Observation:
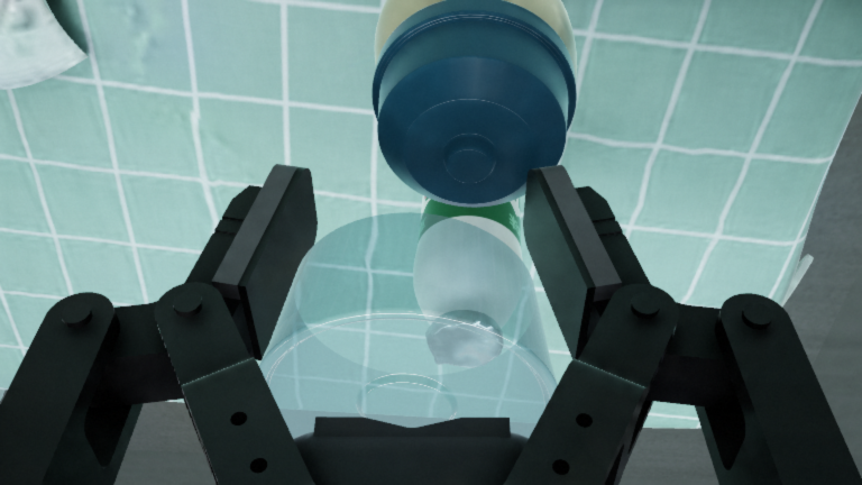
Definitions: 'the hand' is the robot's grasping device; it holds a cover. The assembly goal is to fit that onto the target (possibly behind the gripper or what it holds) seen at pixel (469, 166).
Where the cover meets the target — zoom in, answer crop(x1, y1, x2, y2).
crop(160, 5, 640, 485)
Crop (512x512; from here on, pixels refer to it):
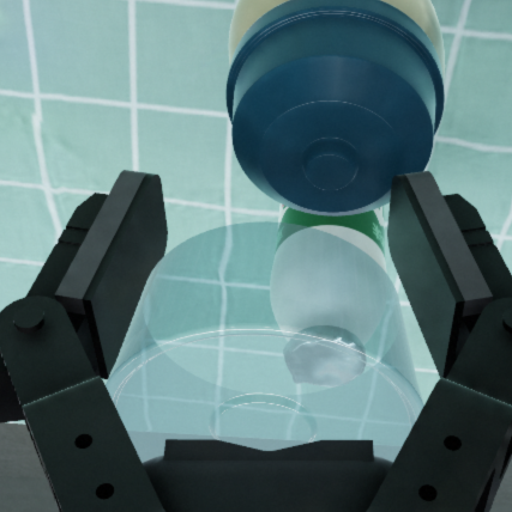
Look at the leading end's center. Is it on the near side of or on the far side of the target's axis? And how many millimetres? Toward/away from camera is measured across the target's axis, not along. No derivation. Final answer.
Far side, 7.8 mm
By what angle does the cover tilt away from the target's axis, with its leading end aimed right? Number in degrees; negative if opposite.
-1
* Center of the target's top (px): [330, 173]
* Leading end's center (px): [271, 316]
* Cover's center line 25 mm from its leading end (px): [263, 428]
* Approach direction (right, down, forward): [0.06, -0.70, 0.71]
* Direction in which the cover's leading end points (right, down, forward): [0.04, -0.70, 0.72]
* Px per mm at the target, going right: 4.9
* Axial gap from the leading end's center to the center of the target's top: 33.2 mm
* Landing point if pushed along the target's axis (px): [283, 198]
